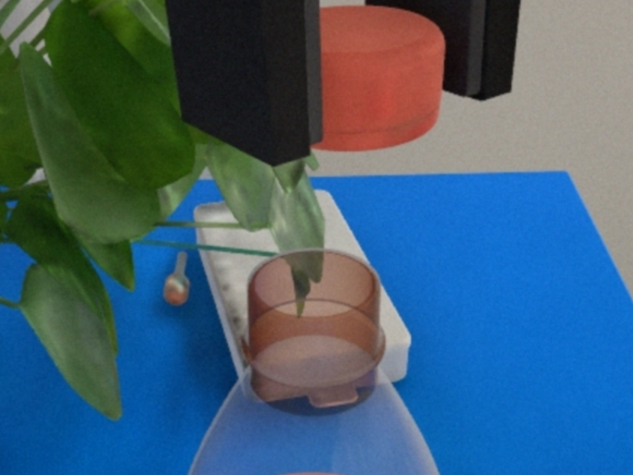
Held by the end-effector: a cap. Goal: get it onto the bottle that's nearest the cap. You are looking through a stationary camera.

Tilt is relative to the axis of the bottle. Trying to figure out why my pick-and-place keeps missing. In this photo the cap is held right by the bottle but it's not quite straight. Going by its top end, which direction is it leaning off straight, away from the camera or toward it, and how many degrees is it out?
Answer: Away from the camera, 2°
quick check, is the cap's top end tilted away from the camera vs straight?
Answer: yes
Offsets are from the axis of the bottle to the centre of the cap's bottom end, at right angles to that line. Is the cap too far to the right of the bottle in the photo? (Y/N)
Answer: Y
